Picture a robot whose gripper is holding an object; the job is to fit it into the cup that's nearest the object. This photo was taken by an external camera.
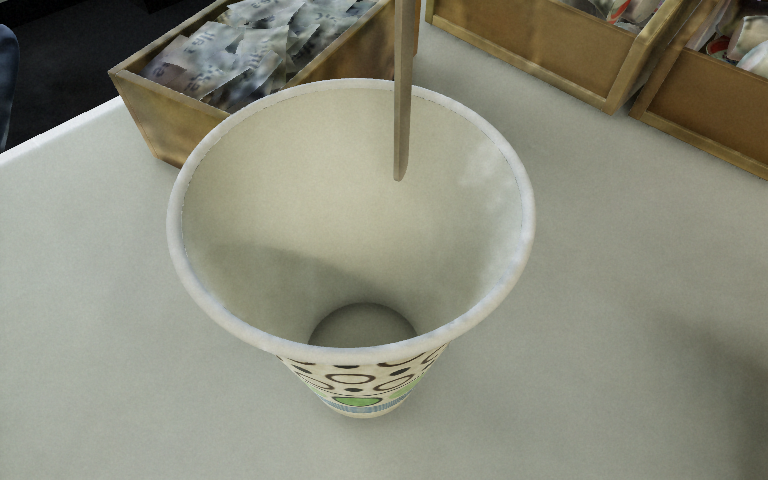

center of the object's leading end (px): (400, 177)
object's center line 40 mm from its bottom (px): (405, 7)
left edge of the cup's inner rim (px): (181, 185)
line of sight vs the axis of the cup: 43°
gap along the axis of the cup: 2.7 mm
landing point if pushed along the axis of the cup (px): (400, 185)
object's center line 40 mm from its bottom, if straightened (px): (411, 8)
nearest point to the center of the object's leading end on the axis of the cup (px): (353, 177)
